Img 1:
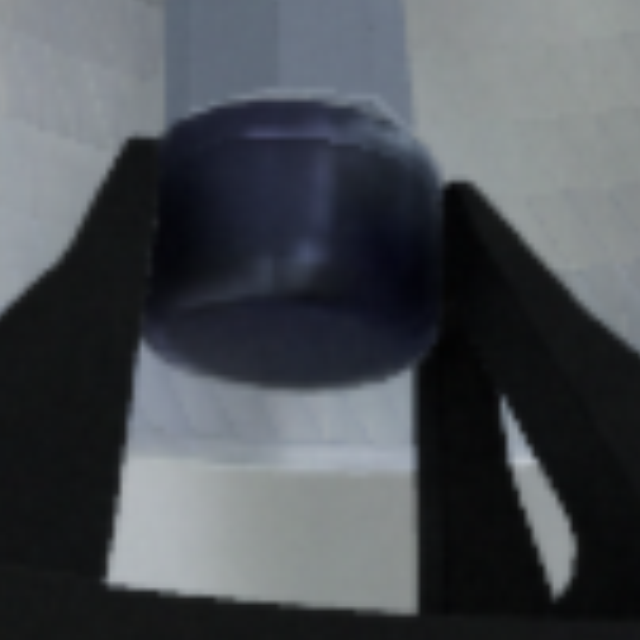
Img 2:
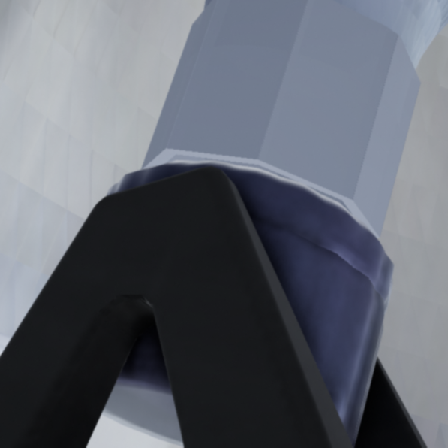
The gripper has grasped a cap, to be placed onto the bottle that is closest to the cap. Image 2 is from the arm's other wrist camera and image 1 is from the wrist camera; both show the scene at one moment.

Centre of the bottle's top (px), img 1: [290, 139]
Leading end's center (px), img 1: [293, 163]
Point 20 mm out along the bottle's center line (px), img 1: [299, 296]
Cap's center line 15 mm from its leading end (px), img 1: [286, 276]
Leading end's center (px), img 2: [252, 229]
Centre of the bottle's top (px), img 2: [259, 203]
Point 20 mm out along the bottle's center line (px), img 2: [209, 366]
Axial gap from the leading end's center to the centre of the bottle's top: 0.003 m
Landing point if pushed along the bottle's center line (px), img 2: [259, 204]
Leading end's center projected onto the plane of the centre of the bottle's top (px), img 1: [292, 139]
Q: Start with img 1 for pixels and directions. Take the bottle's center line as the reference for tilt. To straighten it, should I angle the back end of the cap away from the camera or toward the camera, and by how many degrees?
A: Away from the camera, 6.8 degrees
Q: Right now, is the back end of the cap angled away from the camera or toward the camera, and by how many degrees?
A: Toward the camera, 6.8 degrees
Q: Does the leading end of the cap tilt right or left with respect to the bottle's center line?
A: Right
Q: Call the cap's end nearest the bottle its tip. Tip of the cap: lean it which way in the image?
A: Left
